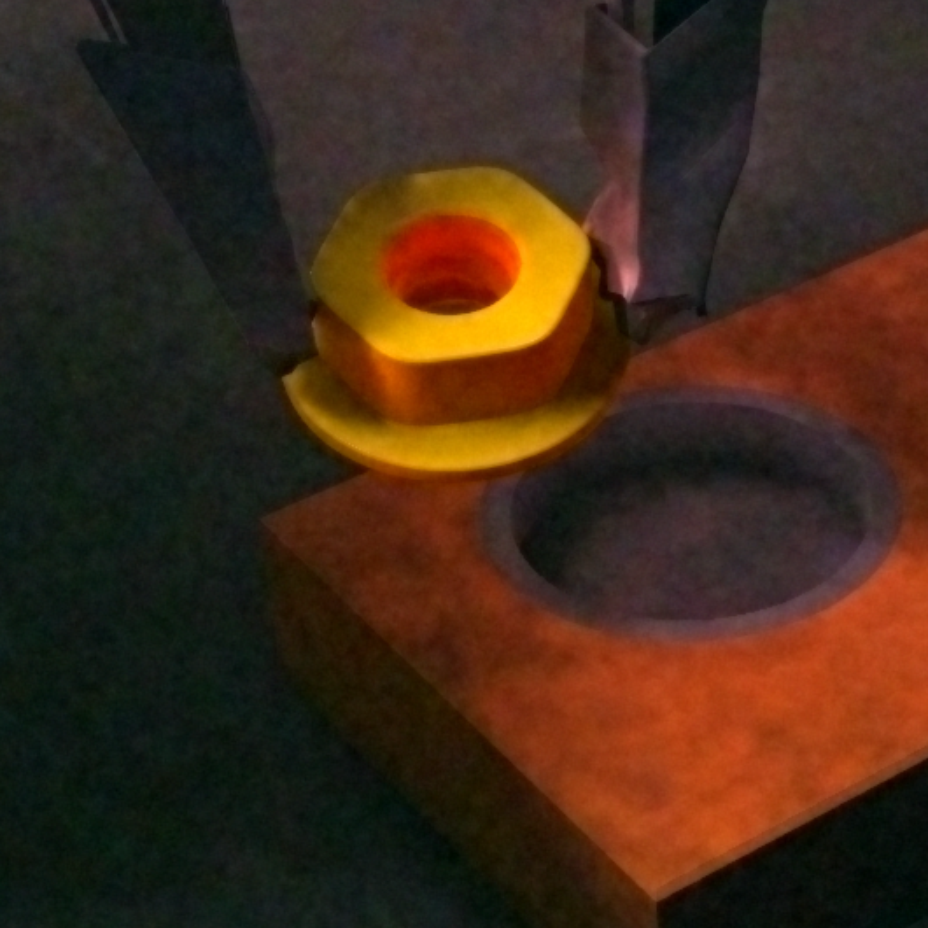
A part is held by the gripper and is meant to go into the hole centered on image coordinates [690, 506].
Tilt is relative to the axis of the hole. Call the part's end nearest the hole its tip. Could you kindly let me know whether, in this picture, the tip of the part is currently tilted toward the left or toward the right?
The tip is tilted toward the left.

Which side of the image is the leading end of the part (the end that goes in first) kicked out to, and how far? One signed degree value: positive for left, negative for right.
2°

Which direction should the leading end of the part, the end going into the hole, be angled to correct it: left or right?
right

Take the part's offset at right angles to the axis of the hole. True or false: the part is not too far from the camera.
True

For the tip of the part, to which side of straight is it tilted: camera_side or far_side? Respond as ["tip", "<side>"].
["tip", "far_side"]

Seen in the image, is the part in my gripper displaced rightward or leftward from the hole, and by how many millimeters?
Leftward, 22.9 mm
